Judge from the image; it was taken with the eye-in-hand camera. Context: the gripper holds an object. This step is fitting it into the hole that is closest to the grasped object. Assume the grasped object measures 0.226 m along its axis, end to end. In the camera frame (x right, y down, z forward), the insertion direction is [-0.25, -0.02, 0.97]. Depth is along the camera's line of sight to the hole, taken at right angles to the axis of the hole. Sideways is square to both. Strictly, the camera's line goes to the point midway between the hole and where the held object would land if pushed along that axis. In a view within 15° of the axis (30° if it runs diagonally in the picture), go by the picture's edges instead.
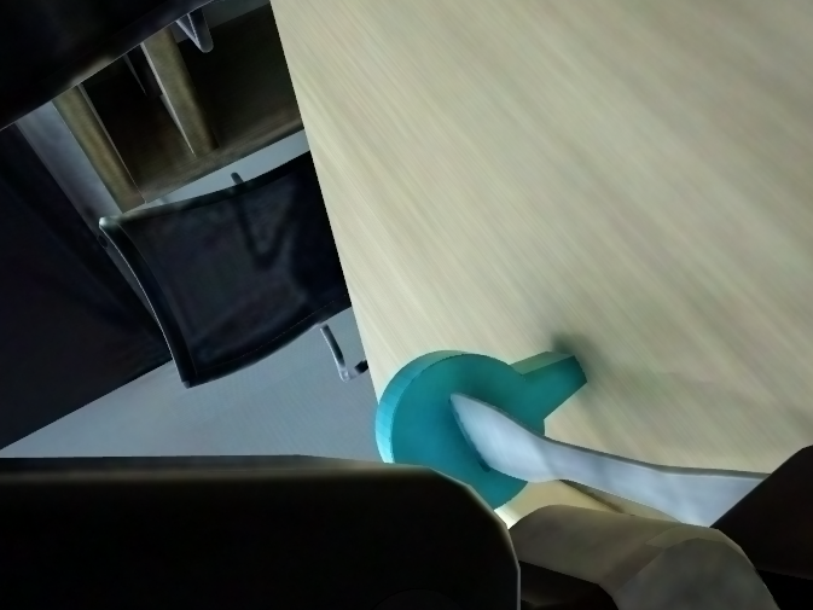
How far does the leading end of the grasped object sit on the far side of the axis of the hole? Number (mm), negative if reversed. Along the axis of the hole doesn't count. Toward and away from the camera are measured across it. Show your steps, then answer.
Leading end at [465, 426], hole at [469, 435]
Gap along the axis ≈ 2.9 mm
Pushed straight in, it lands at [462, 425]
Its miss has a component of 11.5 px closer to the camera
Scale that way ≈ 3.48 px/mm
Offset = 11.5 / 3.48 = 3.3 mm
=> -3.3

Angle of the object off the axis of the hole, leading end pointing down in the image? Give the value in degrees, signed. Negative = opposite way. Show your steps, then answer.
Leading end at [465, 426]
50 mm back along its center line: [538, 448]
If it were straight, that would be at [534, 461]
The difference has a component of 13.2 px up in the image
At about 4.77 px/mm, that's 13.2 / 4.77 = 2.8 mm
Its tail end leans asin(2.8 / 50) = 3° that way, so its leading end points down in the image
=> +3

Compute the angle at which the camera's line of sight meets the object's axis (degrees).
19°
